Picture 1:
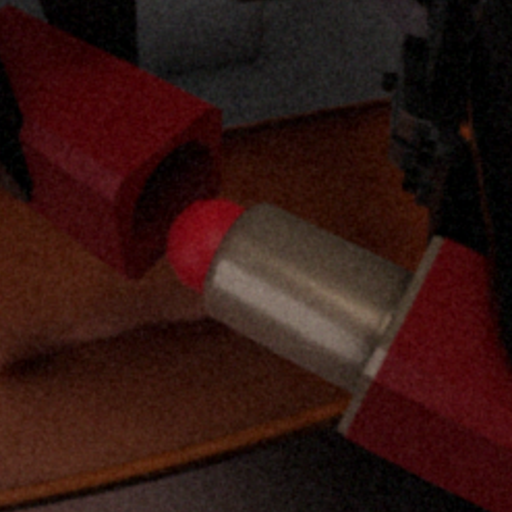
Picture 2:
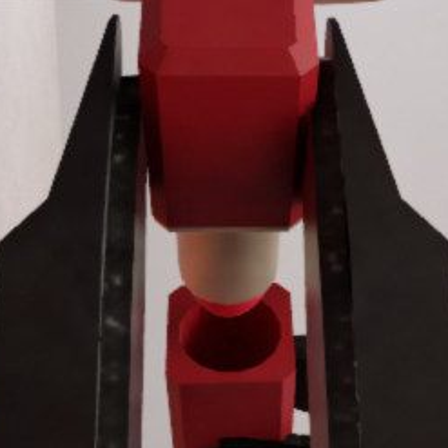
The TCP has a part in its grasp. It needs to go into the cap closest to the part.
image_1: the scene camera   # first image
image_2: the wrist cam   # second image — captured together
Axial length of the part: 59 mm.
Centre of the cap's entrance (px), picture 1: [173, 196]
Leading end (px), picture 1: [177, 227]
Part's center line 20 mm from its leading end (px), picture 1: [315, 298]
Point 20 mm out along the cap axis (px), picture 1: [298, 273]
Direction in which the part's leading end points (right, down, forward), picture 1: [-0.84, -0.41, 0.35]
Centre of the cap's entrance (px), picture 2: [230, 331]
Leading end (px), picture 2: [228, 299]
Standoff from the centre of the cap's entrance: 4 mm
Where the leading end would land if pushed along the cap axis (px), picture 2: [228, 314]
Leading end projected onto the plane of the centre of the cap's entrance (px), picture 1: [156, 213]
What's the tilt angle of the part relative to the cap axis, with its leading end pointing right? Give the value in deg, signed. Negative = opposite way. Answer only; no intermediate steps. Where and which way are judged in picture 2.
-1
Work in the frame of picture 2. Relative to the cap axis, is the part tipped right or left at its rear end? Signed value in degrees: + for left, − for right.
-1
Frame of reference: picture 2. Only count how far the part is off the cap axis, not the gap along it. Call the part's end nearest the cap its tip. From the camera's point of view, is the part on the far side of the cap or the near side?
The far side
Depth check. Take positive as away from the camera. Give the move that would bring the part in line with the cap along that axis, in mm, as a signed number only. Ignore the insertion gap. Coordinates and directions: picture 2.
-4
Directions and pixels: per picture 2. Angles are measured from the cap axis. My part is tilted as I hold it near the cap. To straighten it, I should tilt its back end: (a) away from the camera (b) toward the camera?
a
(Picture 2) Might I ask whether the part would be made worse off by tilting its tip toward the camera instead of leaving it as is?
No
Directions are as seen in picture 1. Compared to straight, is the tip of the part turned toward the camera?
Yes
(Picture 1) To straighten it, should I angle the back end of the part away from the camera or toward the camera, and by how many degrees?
Toward the camera, 2 degrees
